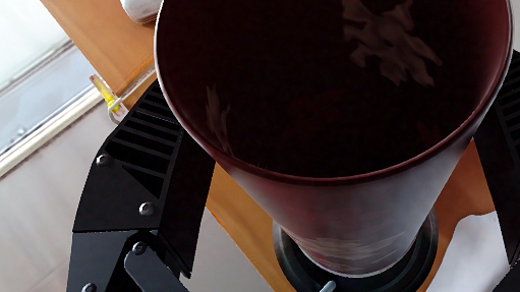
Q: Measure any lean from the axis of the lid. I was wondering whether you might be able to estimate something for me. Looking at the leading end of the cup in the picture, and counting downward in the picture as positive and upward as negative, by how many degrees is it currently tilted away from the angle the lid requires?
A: +6°
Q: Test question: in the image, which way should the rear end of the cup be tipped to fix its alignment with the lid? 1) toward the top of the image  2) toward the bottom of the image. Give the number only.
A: 2
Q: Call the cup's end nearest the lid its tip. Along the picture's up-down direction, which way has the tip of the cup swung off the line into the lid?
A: Downward
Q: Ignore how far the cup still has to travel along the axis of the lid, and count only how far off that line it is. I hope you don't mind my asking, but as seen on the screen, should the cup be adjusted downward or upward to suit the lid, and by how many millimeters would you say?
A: Downward, 4.1 mm
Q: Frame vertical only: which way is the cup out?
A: Toward the top
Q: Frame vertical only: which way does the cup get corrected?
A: Toward the bottom
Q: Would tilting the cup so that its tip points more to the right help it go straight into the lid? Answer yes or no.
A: no
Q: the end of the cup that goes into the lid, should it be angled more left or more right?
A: left
